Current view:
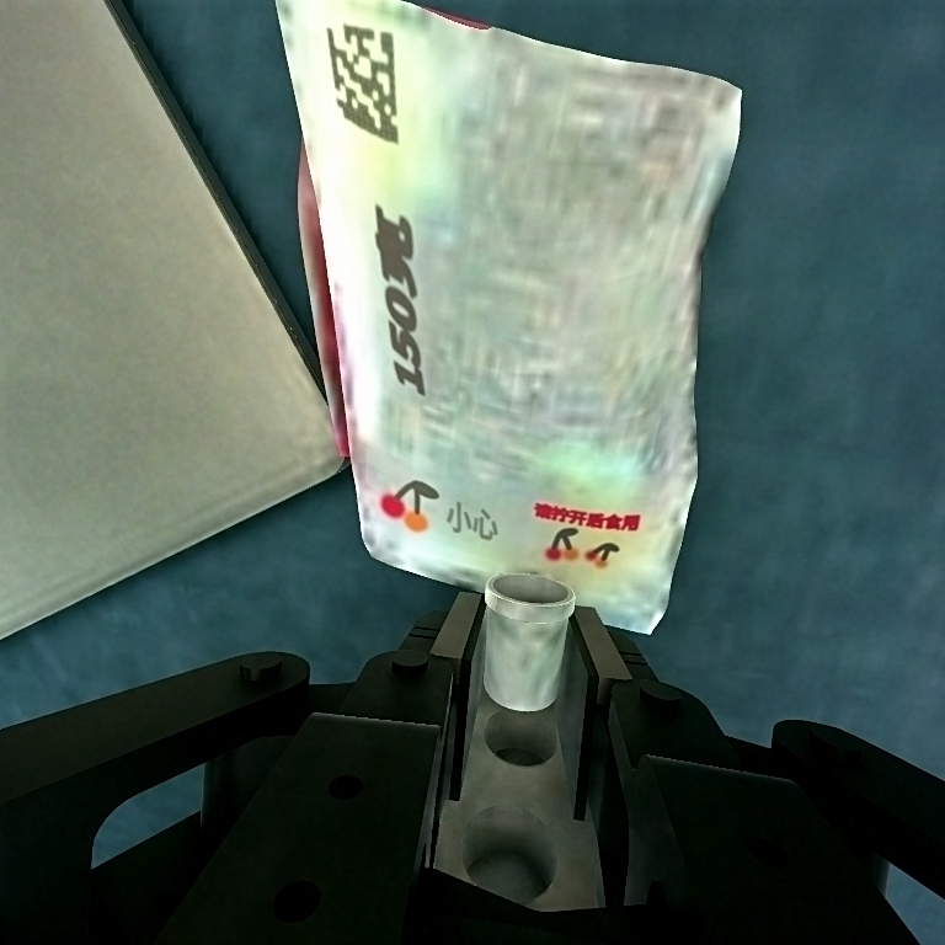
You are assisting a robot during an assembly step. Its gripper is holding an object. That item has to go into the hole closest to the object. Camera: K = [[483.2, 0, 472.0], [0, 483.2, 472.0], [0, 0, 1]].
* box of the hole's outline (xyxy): [461, 805, 557, 902]
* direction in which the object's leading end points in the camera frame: [-0.08, 0.99, 0.13]
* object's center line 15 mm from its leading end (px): (526, 621)
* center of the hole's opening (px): (509, 849)
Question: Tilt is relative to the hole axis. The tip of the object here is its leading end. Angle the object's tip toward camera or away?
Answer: away
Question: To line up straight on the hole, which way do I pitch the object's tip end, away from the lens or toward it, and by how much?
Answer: Away from the lens, 7°
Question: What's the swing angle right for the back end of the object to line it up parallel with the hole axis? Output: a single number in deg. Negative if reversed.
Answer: -1
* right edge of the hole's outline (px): (558, 858)
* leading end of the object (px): (519, 692)
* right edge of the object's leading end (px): (556, 698)
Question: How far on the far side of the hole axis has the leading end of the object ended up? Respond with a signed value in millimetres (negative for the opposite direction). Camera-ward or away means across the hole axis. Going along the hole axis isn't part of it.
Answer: 8.9
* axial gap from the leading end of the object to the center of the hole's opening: 28.7 mm
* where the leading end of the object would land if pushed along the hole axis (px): (510, 807)
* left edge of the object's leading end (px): (483, 686)
